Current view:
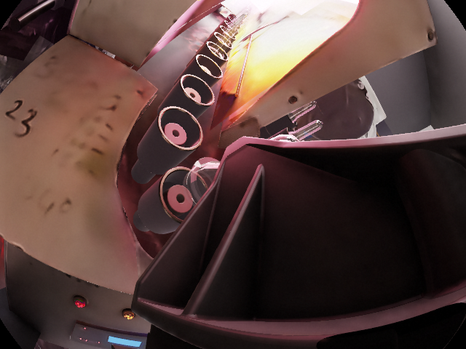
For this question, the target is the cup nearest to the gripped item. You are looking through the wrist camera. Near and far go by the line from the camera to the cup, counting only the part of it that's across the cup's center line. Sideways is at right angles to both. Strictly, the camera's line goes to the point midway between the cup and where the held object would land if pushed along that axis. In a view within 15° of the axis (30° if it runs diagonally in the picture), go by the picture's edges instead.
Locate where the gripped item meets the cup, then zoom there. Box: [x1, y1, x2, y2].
[150, 120, 270, 240]
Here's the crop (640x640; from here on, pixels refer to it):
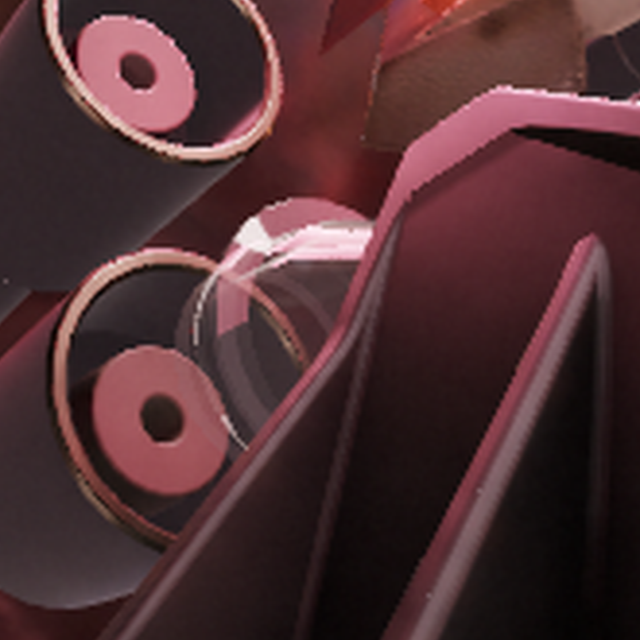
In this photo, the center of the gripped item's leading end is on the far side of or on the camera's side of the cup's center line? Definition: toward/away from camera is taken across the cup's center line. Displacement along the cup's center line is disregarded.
Far side
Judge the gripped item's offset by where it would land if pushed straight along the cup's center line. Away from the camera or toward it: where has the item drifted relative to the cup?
Away from it
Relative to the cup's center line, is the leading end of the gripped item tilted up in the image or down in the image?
Up
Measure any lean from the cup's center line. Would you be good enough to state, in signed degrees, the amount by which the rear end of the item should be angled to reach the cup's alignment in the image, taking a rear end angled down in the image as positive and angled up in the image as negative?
-4°
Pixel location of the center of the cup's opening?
(199, 398)
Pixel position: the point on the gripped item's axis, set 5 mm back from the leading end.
(292, 357)
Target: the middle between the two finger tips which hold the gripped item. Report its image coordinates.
(521, 173)
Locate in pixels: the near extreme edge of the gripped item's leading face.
(189, 413)
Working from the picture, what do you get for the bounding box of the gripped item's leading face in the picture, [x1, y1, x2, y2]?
[174, 265, 350, 475]
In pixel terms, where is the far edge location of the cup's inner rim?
(291, 345)
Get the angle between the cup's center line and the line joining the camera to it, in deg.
36 degrees
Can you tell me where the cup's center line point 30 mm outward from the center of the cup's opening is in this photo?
(357, 307)
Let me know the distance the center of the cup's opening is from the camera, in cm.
12.0 cm
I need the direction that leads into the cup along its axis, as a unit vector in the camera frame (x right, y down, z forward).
[-0.68, 0.37, 0.63]
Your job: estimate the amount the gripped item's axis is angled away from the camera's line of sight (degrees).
39 degrees
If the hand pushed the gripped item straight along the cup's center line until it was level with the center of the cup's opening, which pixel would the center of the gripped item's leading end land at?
(232, 387)
